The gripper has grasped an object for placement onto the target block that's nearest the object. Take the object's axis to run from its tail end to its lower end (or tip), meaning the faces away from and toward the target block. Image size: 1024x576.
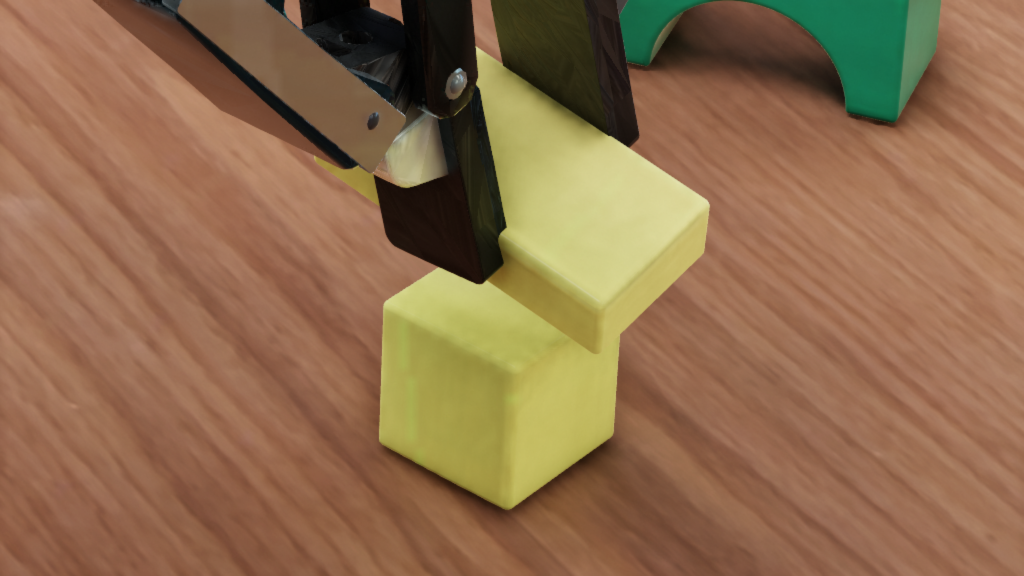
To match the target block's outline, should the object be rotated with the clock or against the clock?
with

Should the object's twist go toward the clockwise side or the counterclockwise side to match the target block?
clockwise

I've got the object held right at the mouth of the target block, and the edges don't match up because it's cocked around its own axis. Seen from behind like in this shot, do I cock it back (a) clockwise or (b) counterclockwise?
a

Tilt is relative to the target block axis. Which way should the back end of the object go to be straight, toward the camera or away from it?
Away from the camera, by 17°.

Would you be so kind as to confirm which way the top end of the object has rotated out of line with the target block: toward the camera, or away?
Toward

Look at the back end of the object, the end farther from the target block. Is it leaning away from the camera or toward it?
Toward it

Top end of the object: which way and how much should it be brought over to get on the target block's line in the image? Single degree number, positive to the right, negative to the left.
-2°

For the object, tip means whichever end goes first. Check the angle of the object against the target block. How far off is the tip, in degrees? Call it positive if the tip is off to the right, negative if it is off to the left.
-2°
